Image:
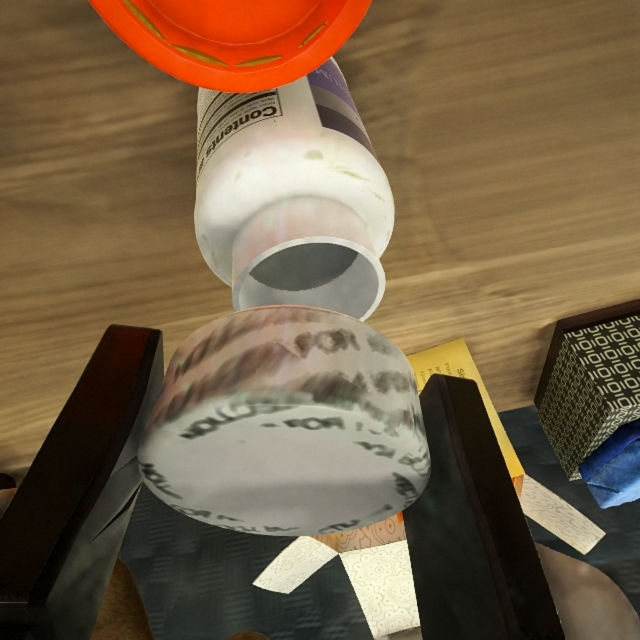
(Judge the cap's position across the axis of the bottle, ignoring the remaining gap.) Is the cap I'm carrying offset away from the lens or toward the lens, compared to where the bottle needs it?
It's offset toward the lens.
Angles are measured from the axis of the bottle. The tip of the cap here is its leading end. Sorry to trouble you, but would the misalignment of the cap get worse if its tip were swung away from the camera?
Yes
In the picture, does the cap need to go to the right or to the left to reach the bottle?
It needs to go to the right.
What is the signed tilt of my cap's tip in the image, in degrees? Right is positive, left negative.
9°
